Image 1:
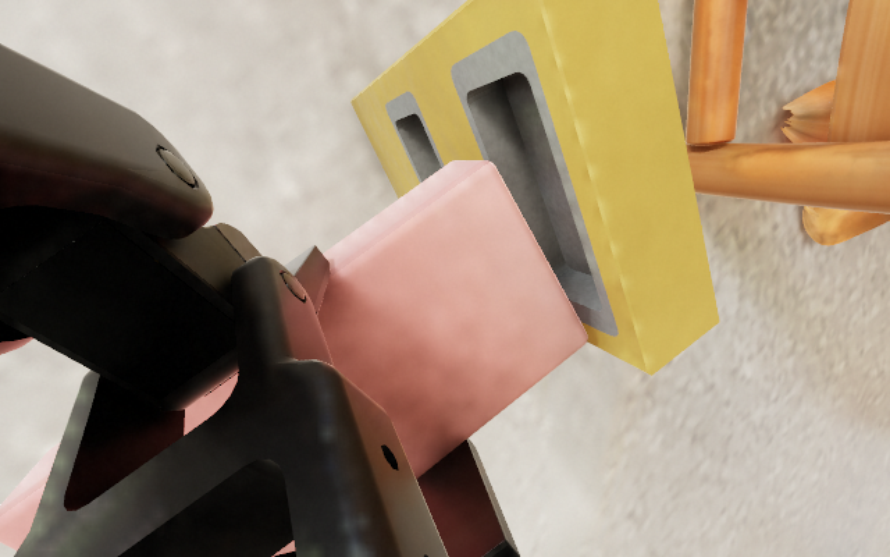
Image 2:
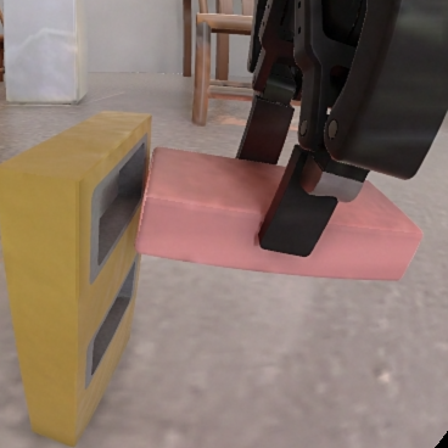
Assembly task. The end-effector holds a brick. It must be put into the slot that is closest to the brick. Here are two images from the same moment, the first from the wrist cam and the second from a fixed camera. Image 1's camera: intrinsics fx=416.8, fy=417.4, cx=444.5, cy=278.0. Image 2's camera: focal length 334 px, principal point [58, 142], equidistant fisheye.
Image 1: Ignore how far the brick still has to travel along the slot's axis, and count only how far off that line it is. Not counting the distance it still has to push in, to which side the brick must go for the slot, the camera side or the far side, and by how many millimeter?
To the camera side, 6 mm.
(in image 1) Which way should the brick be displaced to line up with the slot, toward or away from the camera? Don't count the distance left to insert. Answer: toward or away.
toward
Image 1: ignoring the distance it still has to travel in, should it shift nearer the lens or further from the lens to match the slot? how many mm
nearer the lens, 6 mm
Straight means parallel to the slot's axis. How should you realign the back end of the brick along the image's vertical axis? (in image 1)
Tilt it up
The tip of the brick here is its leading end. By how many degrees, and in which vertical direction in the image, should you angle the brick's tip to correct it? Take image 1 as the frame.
5.2° down
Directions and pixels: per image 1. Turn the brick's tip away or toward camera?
away
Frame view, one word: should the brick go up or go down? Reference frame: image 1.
up
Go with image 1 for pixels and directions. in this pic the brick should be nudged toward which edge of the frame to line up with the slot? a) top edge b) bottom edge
a
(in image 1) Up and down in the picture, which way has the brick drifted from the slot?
Down
